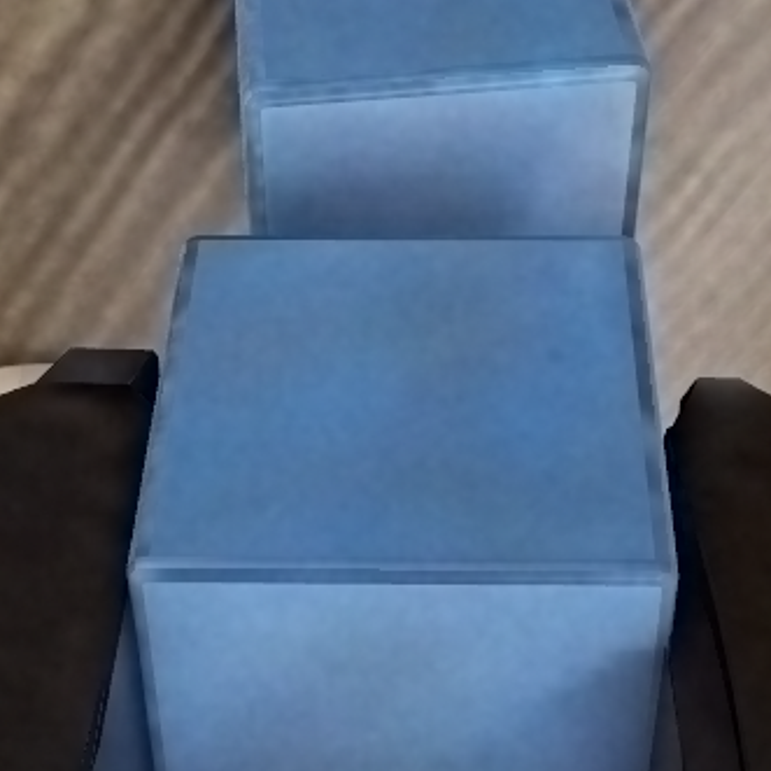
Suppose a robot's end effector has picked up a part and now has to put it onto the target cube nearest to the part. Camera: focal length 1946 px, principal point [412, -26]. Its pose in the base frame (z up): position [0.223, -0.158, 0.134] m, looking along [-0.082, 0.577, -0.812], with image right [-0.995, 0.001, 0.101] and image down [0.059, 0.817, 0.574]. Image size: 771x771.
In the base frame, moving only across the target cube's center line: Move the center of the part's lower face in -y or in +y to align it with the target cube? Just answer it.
-y
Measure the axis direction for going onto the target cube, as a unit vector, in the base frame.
[0.00, 0.00, -1.00]
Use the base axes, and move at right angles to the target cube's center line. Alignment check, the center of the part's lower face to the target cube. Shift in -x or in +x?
-x
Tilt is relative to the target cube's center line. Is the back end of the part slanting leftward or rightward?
It slants leftward.
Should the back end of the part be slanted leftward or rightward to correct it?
It should be slanted rightward.
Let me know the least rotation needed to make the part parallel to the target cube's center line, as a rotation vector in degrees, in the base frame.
[-1, -7, 0]
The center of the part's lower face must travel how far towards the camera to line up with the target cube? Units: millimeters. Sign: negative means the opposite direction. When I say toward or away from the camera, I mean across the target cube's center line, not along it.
1
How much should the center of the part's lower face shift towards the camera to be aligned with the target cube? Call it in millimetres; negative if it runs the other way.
1
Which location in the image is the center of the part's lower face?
[411, 392]
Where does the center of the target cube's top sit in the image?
[447, 242]
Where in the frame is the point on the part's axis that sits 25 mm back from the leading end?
[403, 714]
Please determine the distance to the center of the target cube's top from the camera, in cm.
14.4 cm
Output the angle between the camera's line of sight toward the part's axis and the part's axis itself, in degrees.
46.8°
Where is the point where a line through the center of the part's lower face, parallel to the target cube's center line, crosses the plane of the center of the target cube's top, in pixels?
[394, 263]
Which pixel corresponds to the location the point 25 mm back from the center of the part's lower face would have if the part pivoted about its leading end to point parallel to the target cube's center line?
[455, 714]
